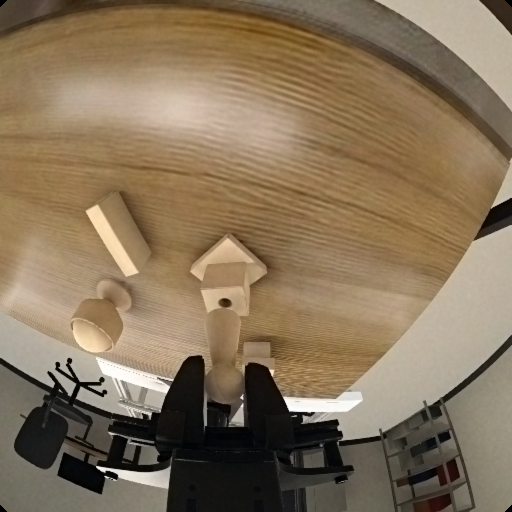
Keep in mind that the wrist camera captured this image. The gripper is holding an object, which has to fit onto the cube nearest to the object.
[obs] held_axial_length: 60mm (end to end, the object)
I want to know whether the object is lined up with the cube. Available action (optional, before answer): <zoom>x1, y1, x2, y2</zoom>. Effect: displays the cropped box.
<zoom>90, 250, 290, 450</zoom>
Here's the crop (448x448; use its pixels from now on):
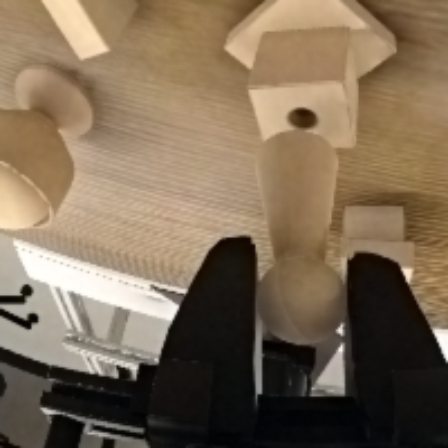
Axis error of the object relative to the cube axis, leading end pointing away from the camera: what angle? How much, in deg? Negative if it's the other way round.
11
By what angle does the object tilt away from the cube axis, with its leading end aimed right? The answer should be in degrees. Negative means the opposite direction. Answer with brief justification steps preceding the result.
Leading end at (296, 162)
50 mm back along its center line: (302, 300)
If it were straight, that would be at (275, 318)
The difference has a component of 23.2 px right
At about 4.39 px/mm, that's 23.2 / 4.39 = 5.3 mm
Its tail end leans asin(5.3 / 50) = 6° that way, so its leading end points left
Answer: -6
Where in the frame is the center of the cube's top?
(302, 119)
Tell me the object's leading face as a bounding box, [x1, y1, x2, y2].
[254, 129, 337, 193]
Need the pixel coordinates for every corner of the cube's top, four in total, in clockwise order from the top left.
(244, 87), (345, 81), (356, 148), (265, 152)
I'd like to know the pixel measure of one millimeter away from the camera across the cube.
2.2
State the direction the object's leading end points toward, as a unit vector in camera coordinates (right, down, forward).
[-0.13, -0.40, 0.91]
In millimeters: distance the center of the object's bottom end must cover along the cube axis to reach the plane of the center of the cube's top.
18.5 mm
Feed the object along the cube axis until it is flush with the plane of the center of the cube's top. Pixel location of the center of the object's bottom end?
(302, 118)
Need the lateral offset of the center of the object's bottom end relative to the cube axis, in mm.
0.3
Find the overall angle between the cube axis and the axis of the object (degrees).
13
